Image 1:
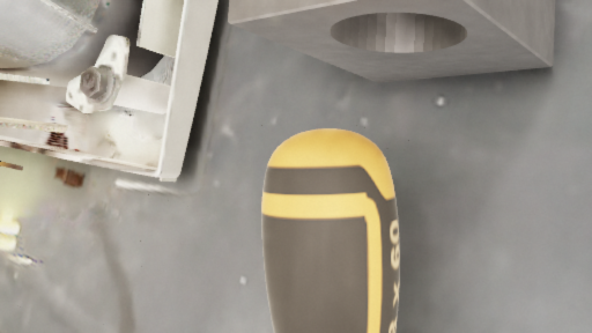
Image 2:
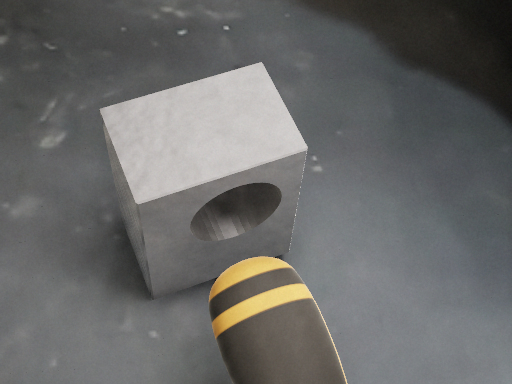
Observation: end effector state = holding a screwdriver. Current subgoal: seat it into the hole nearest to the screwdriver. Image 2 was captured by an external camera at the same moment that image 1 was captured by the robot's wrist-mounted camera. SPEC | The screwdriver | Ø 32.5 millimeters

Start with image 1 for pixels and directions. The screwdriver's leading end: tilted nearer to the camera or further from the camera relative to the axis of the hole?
nearer
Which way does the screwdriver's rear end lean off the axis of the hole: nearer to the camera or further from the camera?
further
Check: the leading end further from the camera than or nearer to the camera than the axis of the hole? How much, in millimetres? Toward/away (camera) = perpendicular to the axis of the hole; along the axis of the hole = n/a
nearer, 9 mm
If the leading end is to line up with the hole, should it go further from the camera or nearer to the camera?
further
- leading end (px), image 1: (325, 128)
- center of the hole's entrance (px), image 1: (397, 34)
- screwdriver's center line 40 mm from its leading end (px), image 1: (330, 296)
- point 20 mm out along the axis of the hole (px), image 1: (393, 113)
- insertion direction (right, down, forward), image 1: [0.06, -1.00, 0.08]
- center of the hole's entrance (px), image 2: (236, 212)
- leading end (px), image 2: (242, 263)
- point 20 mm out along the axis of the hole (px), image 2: (258, 261)
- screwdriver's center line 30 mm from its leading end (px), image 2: (278, 354)
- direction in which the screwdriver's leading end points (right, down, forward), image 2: [-0.37, -0.87, 0.33]
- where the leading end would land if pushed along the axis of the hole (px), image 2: (212, 196)
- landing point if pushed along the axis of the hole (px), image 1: (331, 21)
